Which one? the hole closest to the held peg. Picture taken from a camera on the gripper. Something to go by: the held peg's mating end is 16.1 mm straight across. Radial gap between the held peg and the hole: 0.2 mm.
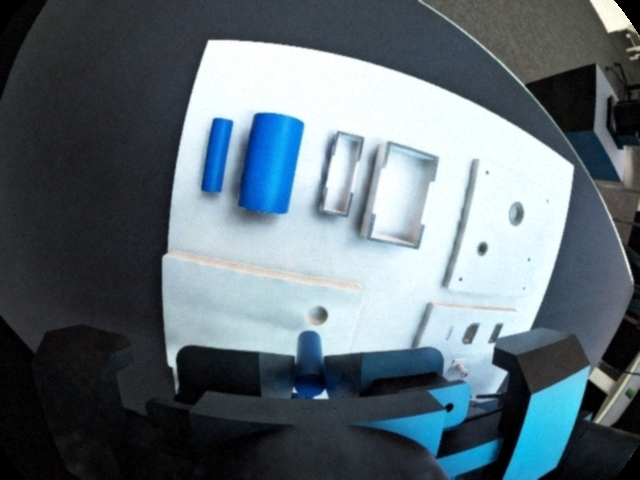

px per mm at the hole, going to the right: 1.4
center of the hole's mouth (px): x=316, y=315
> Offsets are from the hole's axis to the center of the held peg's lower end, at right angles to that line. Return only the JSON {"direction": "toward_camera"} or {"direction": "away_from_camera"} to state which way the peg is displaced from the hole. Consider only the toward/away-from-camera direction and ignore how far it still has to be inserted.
{"direction": "away_from_camera"}
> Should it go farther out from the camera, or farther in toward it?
Farther in toward the camera, 7.6 mm.
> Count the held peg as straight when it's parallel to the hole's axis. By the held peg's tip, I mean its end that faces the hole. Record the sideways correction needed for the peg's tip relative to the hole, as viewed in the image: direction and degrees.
Left, 2°
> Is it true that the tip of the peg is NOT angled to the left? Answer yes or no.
yes
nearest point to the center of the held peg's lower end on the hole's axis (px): x=318, y=330
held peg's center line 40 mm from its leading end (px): x=309, y=375
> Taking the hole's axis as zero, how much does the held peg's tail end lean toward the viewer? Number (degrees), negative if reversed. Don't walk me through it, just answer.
5
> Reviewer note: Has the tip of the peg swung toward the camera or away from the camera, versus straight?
The tip has swung 5° away from the camera.
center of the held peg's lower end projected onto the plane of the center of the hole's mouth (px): x=308, y=325
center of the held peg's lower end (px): x=309, y=340
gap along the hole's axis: 19.5 mm
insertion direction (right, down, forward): [-0.08, -0.22, 0.97]
